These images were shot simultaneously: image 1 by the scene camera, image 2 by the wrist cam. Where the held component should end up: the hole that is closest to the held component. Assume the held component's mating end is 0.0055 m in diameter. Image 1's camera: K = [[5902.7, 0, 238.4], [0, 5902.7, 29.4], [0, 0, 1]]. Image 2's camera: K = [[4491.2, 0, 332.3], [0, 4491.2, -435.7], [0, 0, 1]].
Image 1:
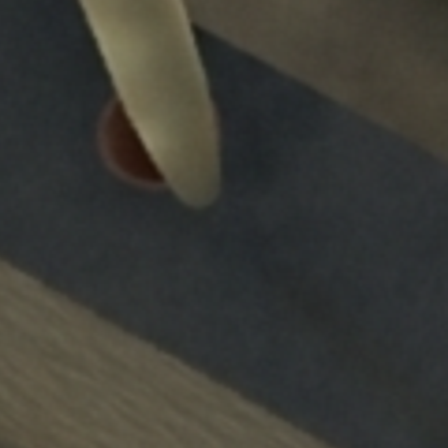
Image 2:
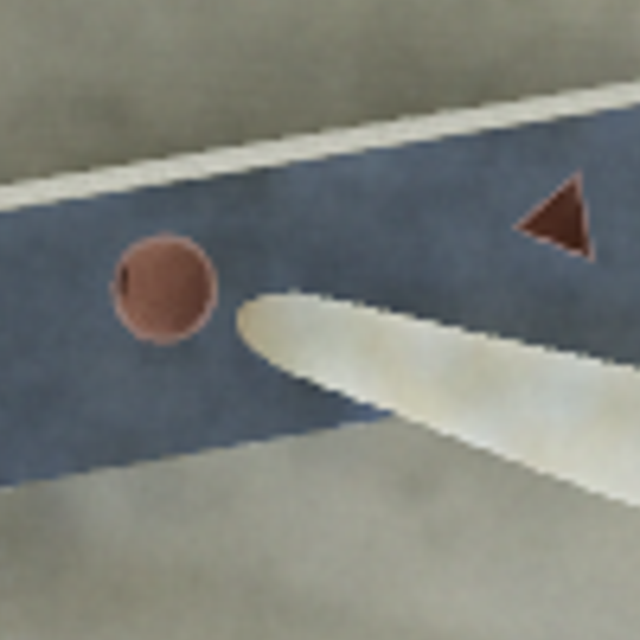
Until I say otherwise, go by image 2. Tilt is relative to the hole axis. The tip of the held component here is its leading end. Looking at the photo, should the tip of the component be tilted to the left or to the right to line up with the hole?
To the left.
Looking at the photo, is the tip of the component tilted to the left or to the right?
To the right.
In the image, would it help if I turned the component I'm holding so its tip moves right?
No
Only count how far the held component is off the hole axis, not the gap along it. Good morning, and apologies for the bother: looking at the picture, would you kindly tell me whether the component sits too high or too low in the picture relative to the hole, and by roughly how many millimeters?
Too low, by 2.1 mm
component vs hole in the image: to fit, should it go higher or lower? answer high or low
high
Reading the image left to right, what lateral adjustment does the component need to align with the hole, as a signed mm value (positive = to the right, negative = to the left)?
-5.9 mm
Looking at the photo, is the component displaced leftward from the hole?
No
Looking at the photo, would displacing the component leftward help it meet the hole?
Yes
